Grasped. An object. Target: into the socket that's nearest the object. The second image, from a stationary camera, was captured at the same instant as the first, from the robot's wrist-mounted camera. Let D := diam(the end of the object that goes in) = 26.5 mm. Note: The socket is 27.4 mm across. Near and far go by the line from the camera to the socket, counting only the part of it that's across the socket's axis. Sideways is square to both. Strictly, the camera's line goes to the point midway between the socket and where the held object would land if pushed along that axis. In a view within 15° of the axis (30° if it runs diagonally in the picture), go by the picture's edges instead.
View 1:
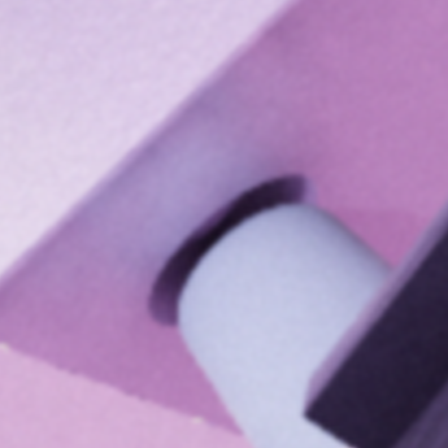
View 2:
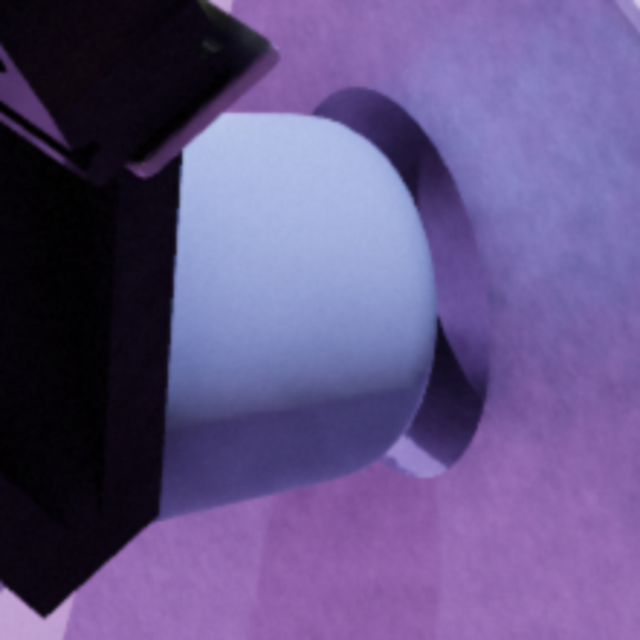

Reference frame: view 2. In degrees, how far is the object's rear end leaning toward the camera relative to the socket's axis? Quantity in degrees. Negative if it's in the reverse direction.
8
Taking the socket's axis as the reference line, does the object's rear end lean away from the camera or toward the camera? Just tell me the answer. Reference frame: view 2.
toward
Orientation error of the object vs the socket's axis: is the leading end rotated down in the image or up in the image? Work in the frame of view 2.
down
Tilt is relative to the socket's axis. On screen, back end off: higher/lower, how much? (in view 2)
Higher, 5°
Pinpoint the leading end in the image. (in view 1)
(252, 271)
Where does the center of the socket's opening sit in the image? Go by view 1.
(234, 253)
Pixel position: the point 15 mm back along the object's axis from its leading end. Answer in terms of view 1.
(321, 350)
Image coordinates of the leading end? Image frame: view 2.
(340, 294)
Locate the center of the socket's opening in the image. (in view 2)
(385, 283)
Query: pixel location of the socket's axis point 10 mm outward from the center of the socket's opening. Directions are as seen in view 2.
(259, 310)
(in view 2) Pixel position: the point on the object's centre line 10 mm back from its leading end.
(220, 307)
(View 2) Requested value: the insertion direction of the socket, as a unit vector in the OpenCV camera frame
[0.86, -0.19, 0.48]
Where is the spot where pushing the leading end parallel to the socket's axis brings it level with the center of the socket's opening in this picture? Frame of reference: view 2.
(388, 284)
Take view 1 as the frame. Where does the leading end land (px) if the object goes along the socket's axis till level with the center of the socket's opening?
(235, 251)
